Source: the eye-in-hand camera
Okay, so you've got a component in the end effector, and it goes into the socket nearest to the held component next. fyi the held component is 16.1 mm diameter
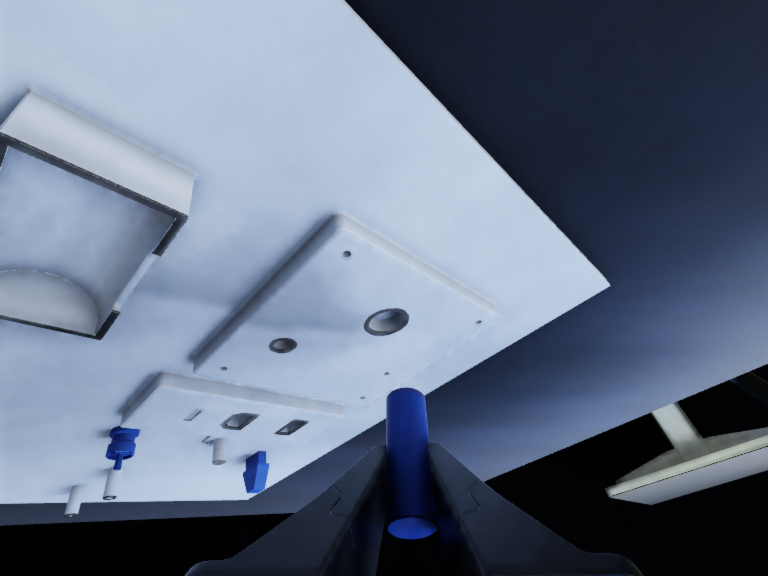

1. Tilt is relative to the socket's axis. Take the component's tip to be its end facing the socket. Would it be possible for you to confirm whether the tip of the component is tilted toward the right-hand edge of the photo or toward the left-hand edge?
It is tilted toward the right-hand edge.
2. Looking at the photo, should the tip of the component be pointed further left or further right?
It should be pointed further left.
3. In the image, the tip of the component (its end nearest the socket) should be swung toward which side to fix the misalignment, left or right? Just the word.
left
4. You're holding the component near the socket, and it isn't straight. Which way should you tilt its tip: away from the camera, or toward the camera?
toward
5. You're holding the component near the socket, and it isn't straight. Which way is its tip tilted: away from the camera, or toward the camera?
away
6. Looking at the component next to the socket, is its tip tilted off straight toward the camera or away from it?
Its tip is tilted off away from the camera.
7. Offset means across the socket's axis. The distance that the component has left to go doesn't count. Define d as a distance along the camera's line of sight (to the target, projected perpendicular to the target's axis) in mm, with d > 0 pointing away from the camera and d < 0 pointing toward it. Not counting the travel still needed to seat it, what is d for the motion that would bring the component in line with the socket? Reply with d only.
-2.1
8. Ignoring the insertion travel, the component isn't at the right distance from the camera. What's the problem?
It's too far from the camera.
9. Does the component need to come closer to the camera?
Yes.
